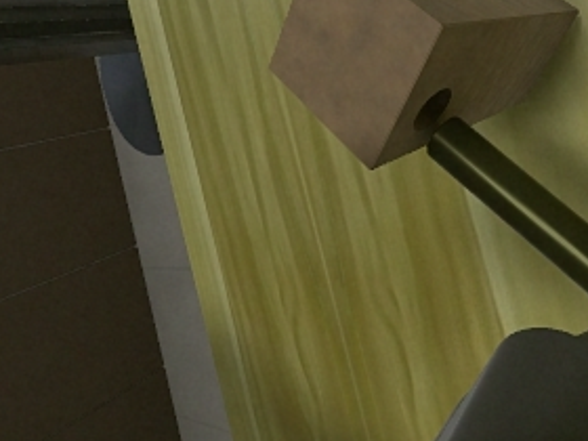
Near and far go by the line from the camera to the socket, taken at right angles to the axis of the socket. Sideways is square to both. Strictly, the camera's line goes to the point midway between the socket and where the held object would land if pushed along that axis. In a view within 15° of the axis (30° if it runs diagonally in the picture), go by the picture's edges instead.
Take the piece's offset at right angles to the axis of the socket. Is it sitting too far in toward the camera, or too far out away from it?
Too far out away from it
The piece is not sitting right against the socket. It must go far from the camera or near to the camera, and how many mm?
Near to the camera, by 9.9 mm.
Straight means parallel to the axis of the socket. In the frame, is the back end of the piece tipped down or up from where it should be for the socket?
up
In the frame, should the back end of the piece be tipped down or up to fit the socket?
down
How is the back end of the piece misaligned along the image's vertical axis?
Tilted up
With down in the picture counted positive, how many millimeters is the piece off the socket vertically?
3.3 mm
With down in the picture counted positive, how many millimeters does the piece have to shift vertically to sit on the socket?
-3.3 mm
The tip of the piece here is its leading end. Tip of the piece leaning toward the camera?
No
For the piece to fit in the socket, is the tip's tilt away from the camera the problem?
Yes
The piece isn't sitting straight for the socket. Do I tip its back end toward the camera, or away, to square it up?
Away
